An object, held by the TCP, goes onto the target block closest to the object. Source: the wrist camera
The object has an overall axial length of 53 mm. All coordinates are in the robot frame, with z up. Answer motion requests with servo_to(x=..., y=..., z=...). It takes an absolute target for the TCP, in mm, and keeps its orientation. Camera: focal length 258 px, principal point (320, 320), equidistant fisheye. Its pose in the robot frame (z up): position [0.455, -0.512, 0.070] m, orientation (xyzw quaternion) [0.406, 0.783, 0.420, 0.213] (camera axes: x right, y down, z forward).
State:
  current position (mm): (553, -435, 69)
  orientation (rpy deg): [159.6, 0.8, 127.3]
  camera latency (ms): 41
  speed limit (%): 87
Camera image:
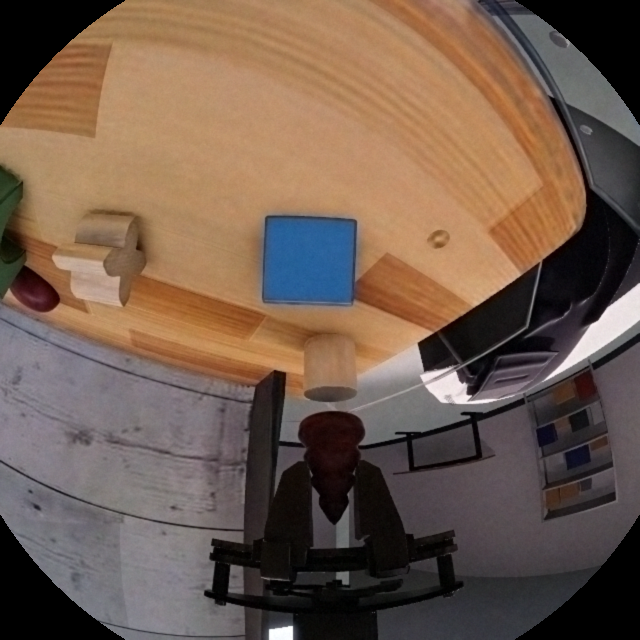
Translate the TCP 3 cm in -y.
servo_to(x=553, y=-465, z=69)
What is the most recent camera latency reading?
41 ms
